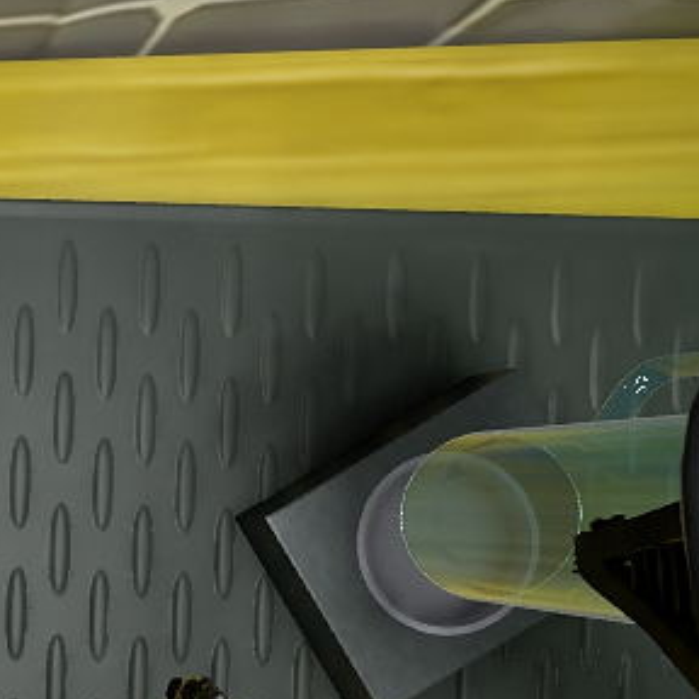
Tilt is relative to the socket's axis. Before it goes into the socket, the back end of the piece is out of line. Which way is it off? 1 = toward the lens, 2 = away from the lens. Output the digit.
1

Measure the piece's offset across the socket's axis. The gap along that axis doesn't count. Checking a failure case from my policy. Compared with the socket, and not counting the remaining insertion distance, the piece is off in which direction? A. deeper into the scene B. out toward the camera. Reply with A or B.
A

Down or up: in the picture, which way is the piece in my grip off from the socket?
up
